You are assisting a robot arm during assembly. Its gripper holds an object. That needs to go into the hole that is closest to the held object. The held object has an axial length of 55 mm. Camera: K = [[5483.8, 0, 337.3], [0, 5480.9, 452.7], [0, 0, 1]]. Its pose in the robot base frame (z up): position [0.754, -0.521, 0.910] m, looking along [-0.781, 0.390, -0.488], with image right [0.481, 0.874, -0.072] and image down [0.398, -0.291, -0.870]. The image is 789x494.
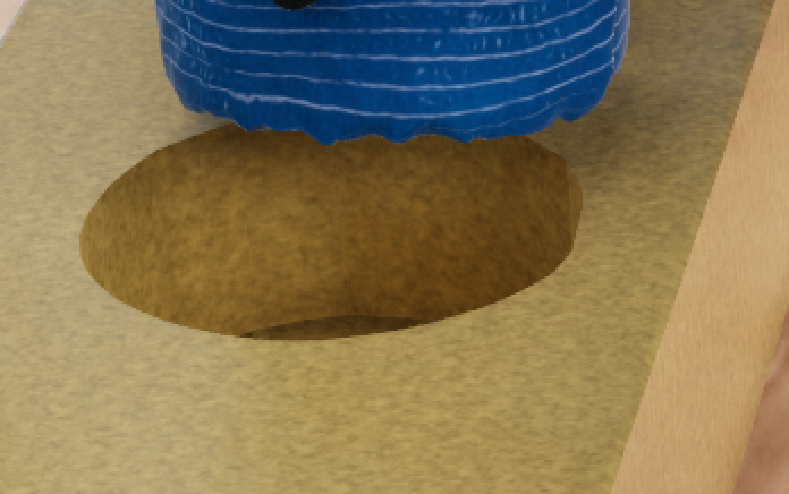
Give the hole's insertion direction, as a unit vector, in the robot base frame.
[0.00, 0.00, -1.00]
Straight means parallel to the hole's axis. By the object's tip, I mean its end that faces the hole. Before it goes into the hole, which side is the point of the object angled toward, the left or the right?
It's angled toward the left.
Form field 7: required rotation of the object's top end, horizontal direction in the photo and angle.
Left, 2°
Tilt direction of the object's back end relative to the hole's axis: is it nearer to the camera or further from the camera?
Further
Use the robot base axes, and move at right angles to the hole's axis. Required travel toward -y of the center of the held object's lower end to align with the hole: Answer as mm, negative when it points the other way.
15.9
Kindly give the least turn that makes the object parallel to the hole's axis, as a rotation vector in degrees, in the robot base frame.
[4, 3, 0]
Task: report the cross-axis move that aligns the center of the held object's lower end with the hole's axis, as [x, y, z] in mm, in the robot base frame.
[13.9, -15.9, 0.0]
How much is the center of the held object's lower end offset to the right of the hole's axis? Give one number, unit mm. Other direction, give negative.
7.8
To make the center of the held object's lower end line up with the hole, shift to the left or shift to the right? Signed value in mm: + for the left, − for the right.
7.8
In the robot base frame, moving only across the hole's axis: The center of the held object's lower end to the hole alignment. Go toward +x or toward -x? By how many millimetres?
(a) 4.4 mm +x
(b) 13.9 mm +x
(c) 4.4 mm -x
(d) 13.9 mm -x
b
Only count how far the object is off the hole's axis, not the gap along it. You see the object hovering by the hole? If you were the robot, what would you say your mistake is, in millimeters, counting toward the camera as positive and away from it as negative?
-19.6 mm
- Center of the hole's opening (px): [335, 218]
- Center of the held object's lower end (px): [401, 75]
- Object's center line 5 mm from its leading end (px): [399, 29]
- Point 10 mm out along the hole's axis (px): [328, 129]
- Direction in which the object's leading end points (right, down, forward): [0.04, 0.91, 0.42]
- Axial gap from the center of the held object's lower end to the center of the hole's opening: 6.0 mm
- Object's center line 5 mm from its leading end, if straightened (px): [398, 31]
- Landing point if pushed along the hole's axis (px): [405, 127]
